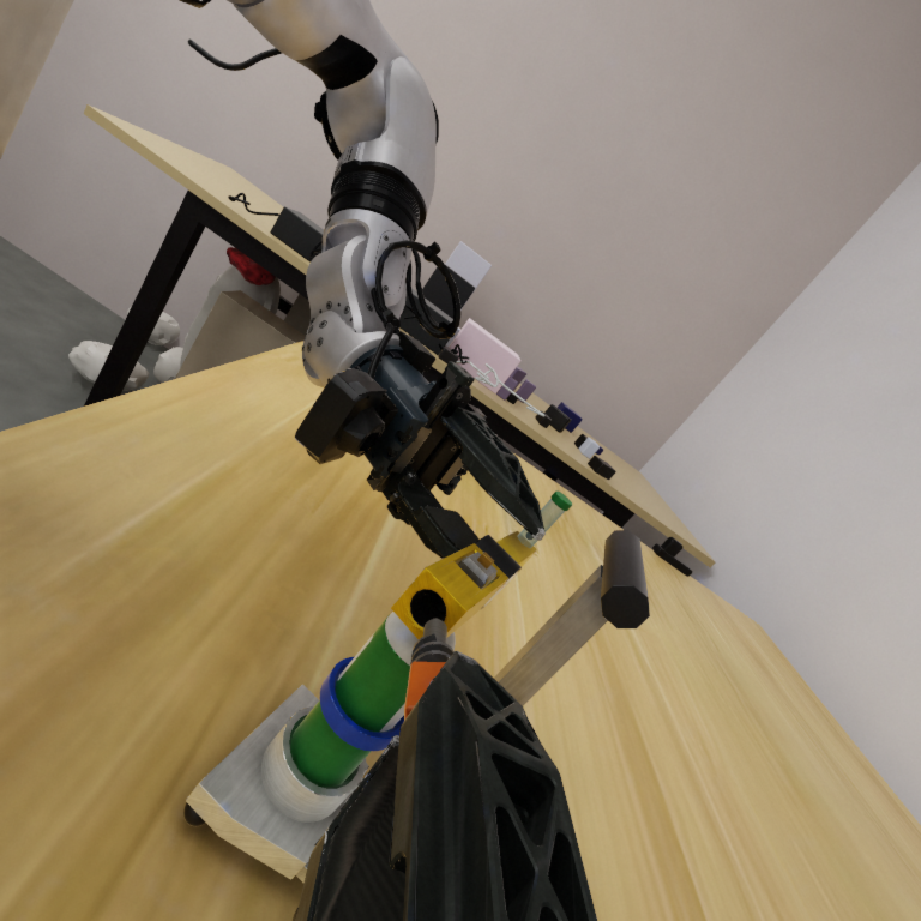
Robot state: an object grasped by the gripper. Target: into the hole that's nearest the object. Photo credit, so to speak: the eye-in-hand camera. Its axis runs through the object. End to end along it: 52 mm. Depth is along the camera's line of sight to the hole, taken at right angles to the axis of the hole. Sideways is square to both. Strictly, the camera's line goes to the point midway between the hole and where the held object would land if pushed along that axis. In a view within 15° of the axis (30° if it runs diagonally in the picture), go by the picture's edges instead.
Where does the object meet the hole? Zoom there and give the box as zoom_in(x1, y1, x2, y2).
zoom_in(310, 560, 490, 740)
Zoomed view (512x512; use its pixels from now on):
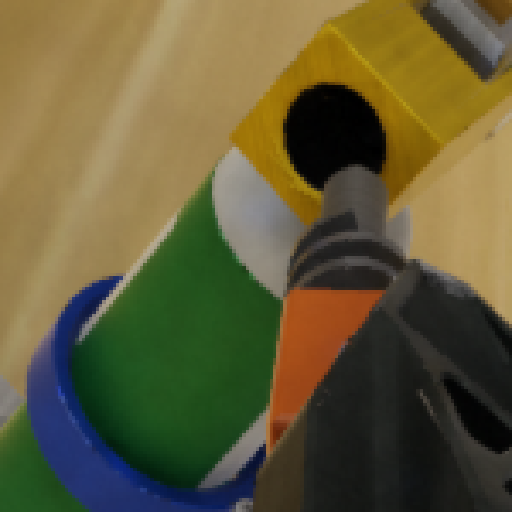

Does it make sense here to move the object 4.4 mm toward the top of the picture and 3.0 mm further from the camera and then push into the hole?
Not yet. Tilt the object's back end 25° toward the top of the picture and 11° further from the camera, pivoting on its leading end. Then make that move, and push it straight in.

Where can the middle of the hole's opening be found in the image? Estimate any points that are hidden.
(332, 141)

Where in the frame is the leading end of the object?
(357, 173)

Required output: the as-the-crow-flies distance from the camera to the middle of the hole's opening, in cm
17.3 cm

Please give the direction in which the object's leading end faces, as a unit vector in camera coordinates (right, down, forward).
[0.00, -0.27, 0.96]

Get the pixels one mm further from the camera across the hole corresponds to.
7.7

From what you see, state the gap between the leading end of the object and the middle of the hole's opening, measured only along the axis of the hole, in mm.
3.9

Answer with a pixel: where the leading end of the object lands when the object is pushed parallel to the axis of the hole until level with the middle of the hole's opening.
(373, 162)

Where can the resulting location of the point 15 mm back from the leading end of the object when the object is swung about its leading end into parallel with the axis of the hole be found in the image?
(289, 222)

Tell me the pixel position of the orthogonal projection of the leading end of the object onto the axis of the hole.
(316, 152)
